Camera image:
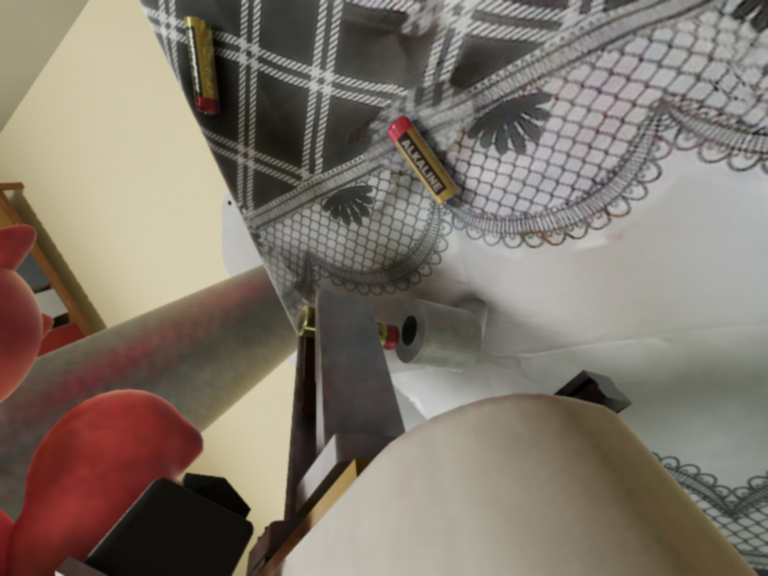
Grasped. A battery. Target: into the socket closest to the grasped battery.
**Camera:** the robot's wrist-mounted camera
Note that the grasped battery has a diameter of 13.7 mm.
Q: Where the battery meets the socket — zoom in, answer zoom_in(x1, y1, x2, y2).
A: zoom_in(340, 290, 440, 390)
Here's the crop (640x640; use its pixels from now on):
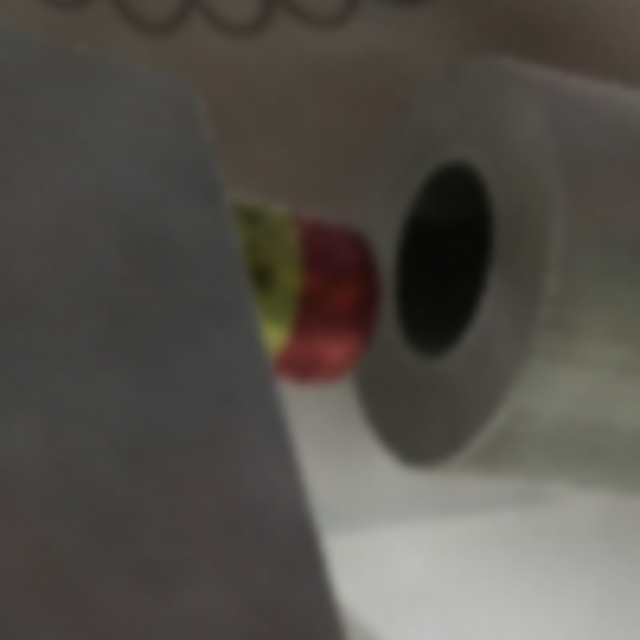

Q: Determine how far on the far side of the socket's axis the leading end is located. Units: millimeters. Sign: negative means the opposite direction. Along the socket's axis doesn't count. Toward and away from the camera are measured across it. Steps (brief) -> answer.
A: Leading end at [355, 309], socket at [441, 258]
Gap along the axis ≈ 6.8 mm
Pushed straight in, it lands at [427, 322]
Its miss has a component of 3.3 px farther from the camera
Scale that way ≈ 5.7 px/mm
Offset = 3.3 / 5.7 = 0.6 mm
Answer: 0.6

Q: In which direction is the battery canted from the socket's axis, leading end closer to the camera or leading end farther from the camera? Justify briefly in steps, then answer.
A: Leading end at [355, 309]
10 mm back along its center line: [249, 288]
If it were straight, that would be at [244, 289]
The difference has a component of 4.5 px closer to the camera
At about 4.88 px/mm, that's 4.5 / 4.88 = 0.9 mm
Its back end leans asin(0.9 / 10) = 5° that way, so its leading end points farther from the camera
Answer: farther
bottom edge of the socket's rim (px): [424, 357]
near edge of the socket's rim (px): [490, 265]
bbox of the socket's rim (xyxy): [394, 161, 493, 357]
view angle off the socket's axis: 62°
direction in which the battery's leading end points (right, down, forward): [0.86, 0.24, 0.46]
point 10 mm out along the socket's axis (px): [334, 237]
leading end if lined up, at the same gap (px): [369, 244]
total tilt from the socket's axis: 5°
